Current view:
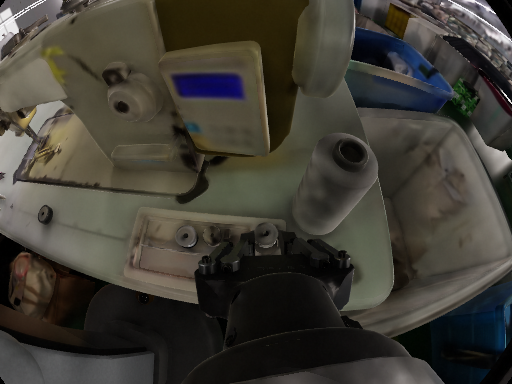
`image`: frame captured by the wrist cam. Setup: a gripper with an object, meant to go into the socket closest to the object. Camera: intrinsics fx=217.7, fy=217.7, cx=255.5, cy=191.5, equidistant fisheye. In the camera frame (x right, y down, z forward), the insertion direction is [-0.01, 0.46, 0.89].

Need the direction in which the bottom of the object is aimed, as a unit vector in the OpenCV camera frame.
[0.01, 0.49, 0.87]
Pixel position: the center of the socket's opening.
(265, 242)
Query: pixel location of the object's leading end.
(265, 236)
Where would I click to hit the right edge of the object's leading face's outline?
(276, 238)
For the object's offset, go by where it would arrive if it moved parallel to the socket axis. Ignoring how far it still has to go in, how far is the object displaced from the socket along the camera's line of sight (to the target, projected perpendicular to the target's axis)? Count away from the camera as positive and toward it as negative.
+6.1 mm
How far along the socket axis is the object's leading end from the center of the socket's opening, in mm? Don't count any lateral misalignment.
Can't tell exactly from nearly end-on: probably 0 to 8 mm. A side view would settle it.
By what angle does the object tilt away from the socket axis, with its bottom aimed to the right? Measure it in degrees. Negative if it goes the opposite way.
1
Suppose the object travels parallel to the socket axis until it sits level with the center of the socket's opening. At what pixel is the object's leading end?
(265, 236)
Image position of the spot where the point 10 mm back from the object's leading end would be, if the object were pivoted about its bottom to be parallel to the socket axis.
(266, 234)
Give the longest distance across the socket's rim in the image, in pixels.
25 px
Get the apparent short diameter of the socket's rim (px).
24 px
